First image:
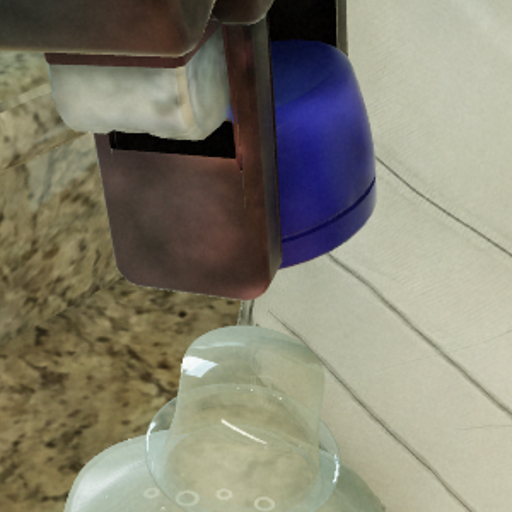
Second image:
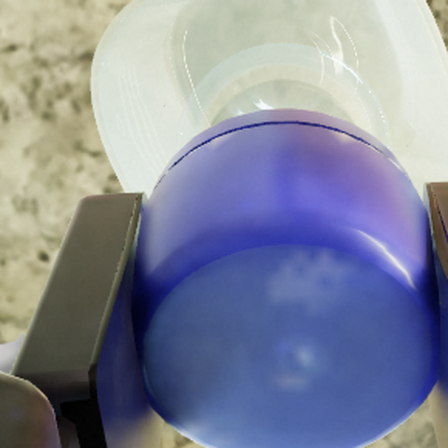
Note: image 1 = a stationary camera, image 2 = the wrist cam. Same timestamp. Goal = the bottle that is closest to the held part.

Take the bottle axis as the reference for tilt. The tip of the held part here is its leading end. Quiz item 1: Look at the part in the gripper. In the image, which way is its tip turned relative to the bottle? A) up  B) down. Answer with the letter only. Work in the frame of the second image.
A

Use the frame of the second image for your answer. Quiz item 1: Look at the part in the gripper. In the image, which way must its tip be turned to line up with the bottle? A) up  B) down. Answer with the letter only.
B
